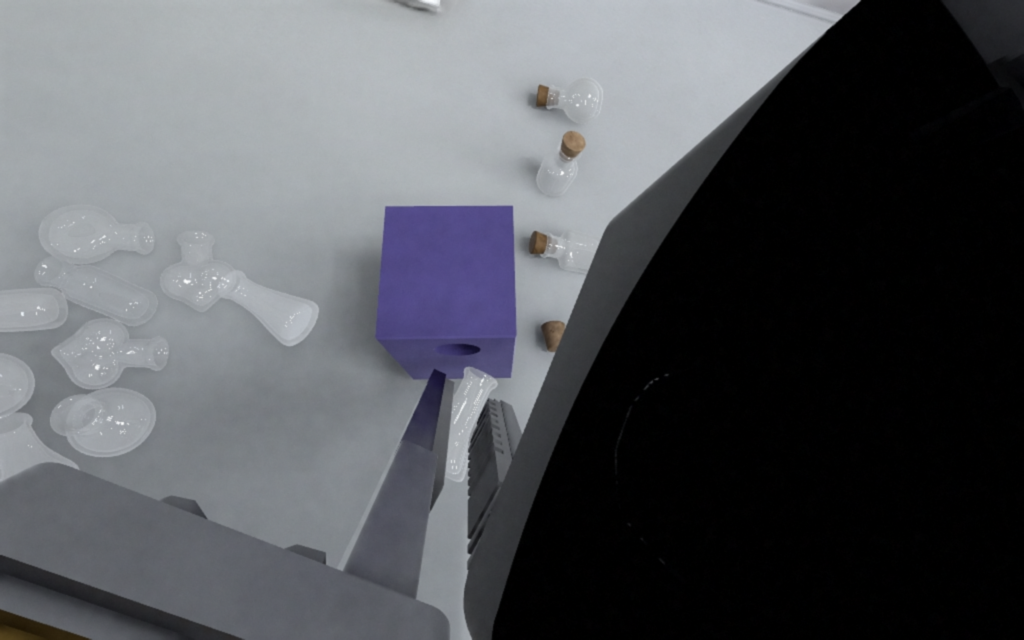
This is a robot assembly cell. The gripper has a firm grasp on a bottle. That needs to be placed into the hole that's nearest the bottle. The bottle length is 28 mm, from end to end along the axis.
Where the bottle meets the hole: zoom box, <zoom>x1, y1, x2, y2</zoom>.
<zoom>420, 310, 560, 450</zoom>
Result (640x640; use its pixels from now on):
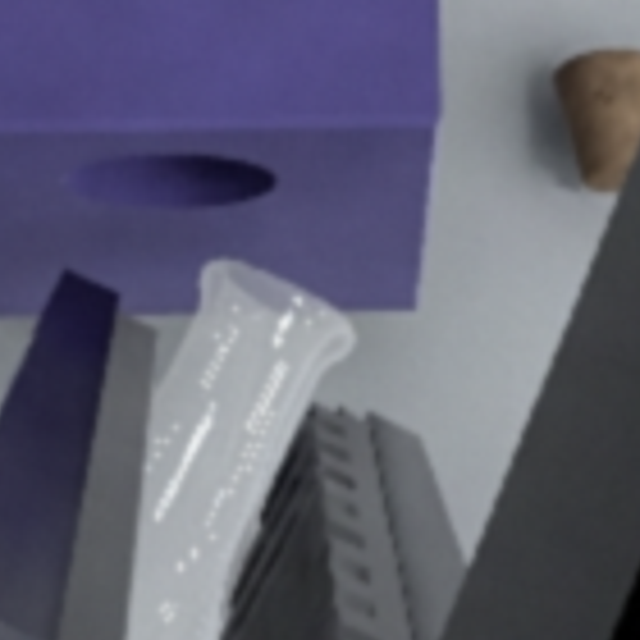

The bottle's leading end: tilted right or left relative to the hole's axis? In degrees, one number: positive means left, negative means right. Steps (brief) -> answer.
Leading end at [283, 296]
10 mm back along its center line: [209, 443]
If it were straight, that would be at [284, 461]
The difference has a component of 74.8 px left
At about 16.83 px/mm, that's 74.8 / 16.83 = 4.4 mm
Its tail end leans asin(4.4 / 10) = 26° that way, so its leading end points right
So: -26

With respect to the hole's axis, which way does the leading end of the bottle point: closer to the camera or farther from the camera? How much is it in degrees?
farther, 3°

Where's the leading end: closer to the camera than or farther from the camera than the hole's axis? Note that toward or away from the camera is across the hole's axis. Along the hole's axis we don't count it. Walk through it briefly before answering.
Leading end at [283, 296], hole at [170, 182]
Gap along the axis ≈ 4.6 mm
Pushed straight in, it lands at [283, 223]
Its miss has a component of 41.6 px farther from the camera
Scale that way ≈ 4.18 px/mm
Offset = 41.6 / 4.18 = 10.0 mm
So: farther
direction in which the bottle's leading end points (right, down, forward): [0.42, -0.83, 0.37]
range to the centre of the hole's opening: 12.0 cm
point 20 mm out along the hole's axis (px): [165, 540]
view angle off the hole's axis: 75°
